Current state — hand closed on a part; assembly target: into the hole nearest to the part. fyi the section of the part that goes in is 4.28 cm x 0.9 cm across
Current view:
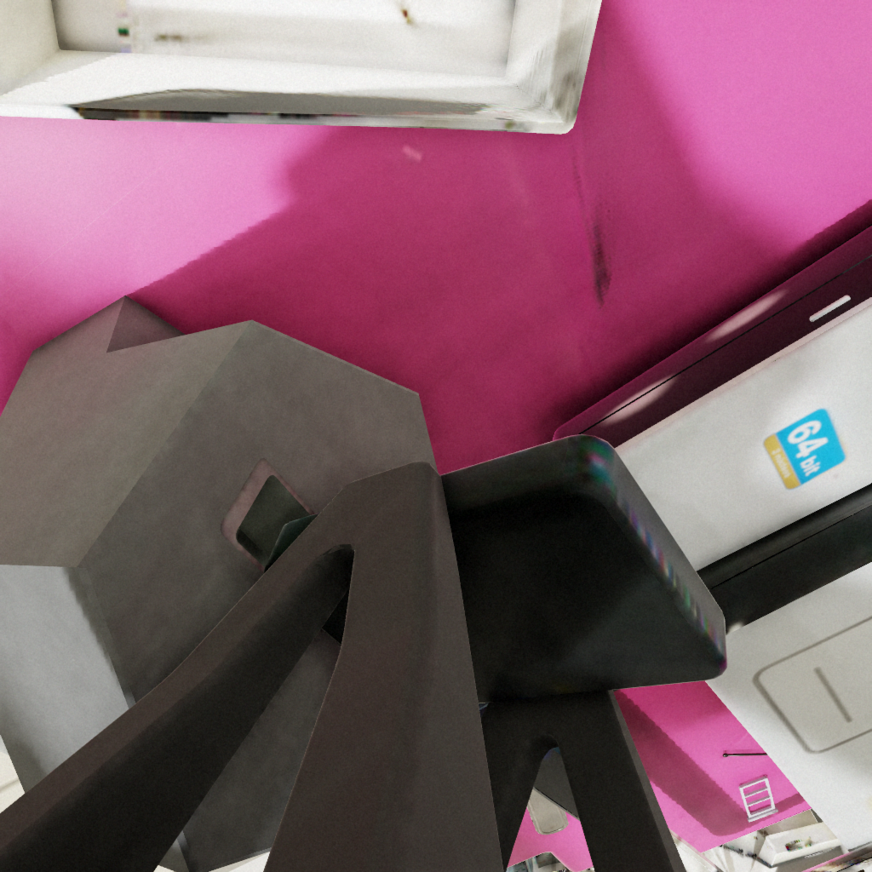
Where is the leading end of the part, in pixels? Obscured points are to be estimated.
(349, 624)
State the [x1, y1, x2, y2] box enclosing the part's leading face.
[254, 527, 425, 709]
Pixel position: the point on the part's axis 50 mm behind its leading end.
(639, 568)
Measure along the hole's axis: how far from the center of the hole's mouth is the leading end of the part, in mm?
9 mm
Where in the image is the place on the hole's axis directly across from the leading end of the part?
(371, 586)
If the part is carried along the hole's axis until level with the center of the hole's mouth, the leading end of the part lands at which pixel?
(308, 620)
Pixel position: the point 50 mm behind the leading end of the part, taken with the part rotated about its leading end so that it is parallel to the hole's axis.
(653, 648)
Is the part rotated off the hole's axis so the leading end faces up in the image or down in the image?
down
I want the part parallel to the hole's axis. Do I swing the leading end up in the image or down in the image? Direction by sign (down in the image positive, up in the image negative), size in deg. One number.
-11
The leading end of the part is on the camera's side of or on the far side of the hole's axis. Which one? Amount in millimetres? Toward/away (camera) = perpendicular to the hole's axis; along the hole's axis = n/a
camera's side, 5 mm
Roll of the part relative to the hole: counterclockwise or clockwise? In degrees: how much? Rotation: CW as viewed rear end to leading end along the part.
clockwise, 1 deg
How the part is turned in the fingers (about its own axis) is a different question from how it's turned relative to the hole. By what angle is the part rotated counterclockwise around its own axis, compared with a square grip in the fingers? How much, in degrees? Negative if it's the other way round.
-1
